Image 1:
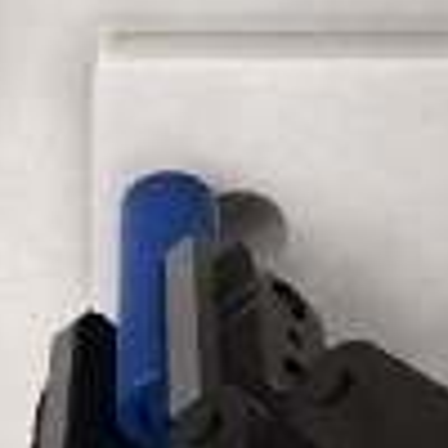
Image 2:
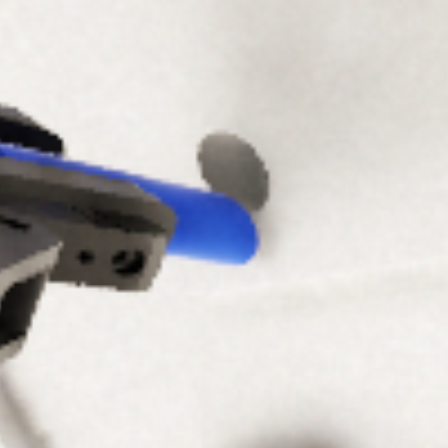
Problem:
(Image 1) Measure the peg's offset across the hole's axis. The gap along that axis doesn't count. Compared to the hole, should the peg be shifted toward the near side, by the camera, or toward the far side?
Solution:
Toward the far side, 7.5 mm.
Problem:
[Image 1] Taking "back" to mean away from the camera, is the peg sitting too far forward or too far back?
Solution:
too far forward
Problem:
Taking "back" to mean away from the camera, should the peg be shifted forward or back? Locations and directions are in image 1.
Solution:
back
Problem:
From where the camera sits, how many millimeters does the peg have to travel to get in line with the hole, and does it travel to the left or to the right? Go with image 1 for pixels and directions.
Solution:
11.3 mm, to the right
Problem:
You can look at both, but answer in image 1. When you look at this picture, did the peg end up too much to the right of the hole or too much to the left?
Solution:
left
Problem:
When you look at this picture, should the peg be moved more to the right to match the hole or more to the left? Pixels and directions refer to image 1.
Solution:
right
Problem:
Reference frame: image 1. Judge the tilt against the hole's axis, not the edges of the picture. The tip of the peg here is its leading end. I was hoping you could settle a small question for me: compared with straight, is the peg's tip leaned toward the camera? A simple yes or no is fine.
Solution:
Yes
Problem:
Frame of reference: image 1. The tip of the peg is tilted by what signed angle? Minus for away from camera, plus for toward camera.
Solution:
+7°
